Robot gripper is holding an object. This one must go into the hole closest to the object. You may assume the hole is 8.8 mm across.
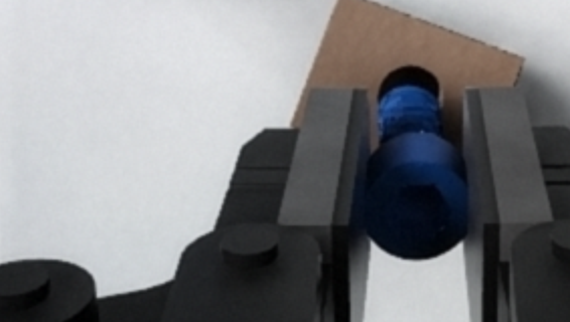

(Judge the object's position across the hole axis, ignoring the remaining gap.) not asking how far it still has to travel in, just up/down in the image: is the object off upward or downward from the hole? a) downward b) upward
a

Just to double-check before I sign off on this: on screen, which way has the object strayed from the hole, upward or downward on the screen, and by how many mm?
Downward, 1.7 mm

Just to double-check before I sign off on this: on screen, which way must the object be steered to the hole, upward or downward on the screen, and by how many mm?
Upward, 1.7 mm

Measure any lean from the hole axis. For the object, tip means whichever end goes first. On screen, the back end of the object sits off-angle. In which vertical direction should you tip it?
Up

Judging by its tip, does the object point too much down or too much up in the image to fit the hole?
up

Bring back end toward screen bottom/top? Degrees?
Toward screen top, 19°

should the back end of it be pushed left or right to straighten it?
left

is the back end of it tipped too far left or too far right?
right

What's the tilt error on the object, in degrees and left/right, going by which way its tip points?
2° left
